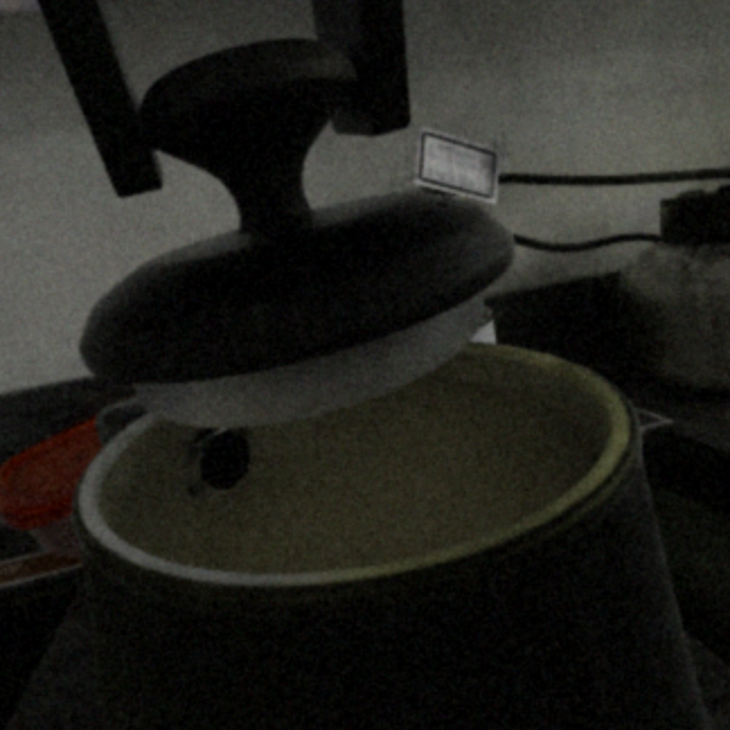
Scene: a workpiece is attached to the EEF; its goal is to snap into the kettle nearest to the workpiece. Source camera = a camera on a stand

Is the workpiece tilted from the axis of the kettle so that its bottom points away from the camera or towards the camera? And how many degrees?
8° away
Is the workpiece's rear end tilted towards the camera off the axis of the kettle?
Yes
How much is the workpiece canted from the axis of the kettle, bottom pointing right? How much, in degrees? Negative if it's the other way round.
4
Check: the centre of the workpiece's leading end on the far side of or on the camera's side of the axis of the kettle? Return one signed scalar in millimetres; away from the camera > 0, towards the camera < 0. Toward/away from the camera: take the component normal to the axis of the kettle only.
19
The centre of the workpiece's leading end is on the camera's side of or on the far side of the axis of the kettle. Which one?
Far side
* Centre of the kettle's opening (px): (336, 403)
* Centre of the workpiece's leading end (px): (306, 333)
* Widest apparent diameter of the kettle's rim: 521 px
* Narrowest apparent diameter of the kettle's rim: 209 px
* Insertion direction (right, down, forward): [0.18, 0.96, 0.22]
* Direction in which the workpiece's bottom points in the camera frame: [0.24, 0.90, 0.35]
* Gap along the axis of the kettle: 9 mm
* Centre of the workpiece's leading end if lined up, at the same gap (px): (327, 351)
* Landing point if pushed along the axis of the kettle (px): (313, 375)
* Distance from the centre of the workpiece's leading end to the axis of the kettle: 19 mm
